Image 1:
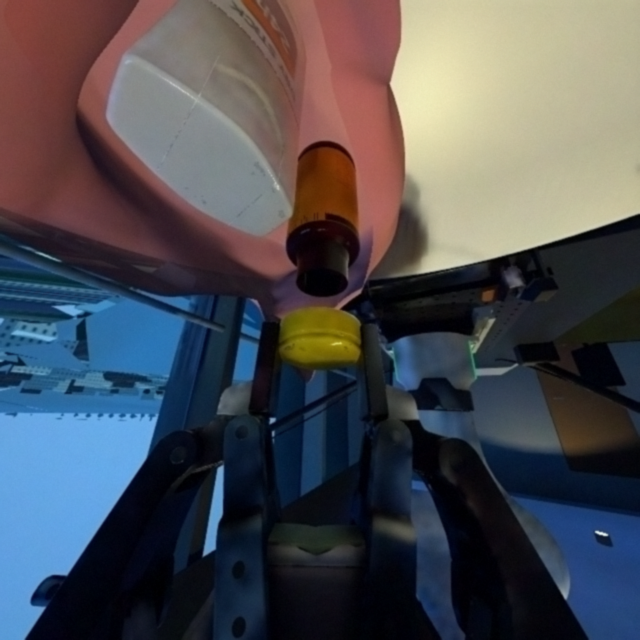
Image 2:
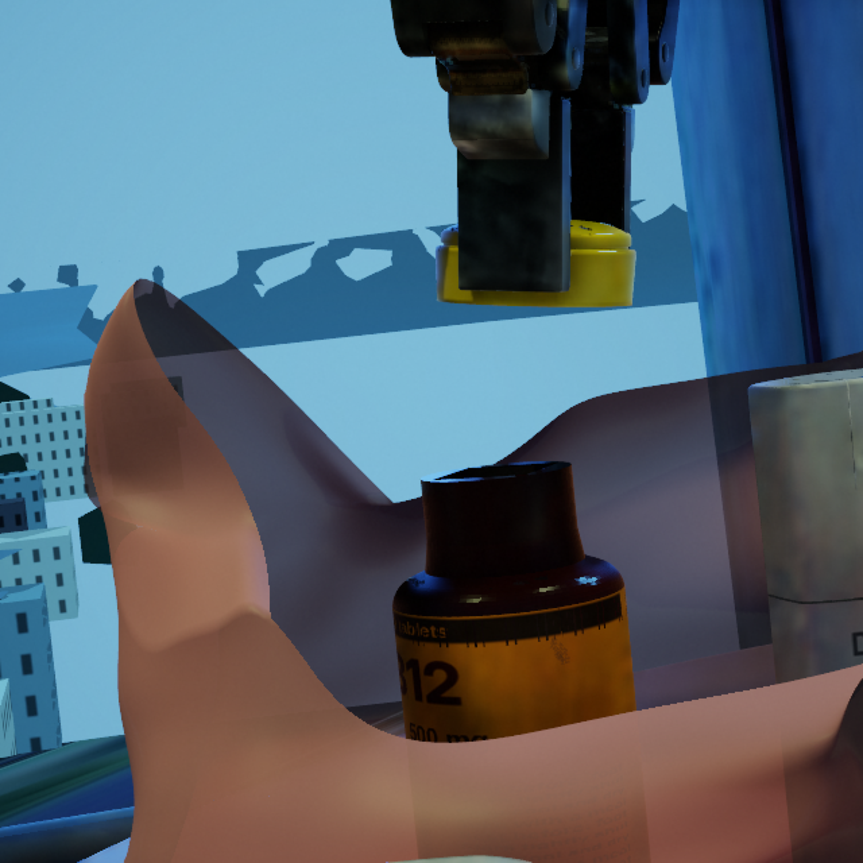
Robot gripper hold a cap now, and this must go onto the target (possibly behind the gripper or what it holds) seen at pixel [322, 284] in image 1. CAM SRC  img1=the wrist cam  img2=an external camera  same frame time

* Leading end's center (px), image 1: (320, 329)
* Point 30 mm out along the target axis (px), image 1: (320, 330)
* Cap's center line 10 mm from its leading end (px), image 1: (319, 348)
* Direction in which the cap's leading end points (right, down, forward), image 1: [0.03, -0.86, 0.51]
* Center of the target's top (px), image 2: (495, 471)
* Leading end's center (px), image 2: (534, 302)
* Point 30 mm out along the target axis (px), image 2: (481, 328)
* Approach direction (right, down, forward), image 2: [0.10, 0.99, 0.07]
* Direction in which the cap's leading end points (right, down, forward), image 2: [-0.02, 0.99, 0.11]
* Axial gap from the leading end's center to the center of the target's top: 34.2 mm
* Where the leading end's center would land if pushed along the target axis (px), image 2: (550, 467)
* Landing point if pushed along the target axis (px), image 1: (322, 272)
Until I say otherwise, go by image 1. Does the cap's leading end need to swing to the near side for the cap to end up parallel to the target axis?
Yes
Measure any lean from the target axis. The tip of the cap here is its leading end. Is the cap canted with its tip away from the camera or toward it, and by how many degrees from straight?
Tip away from the camera, 7°
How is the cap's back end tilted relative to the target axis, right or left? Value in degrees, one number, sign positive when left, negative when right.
0
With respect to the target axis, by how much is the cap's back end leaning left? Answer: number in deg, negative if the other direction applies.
0
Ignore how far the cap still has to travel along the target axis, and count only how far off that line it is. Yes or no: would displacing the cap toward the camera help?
No
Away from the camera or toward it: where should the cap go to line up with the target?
Away from it
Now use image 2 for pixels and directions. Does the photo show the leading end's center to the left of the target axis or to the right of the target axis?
Right
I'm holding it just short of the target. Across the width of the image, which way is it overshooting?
To the right.
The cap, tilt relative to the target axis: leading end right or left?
Left
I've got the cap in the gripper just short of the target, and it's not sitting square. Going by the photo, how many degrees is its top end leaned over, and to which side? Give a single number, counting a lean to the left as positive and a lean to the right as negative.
-7°
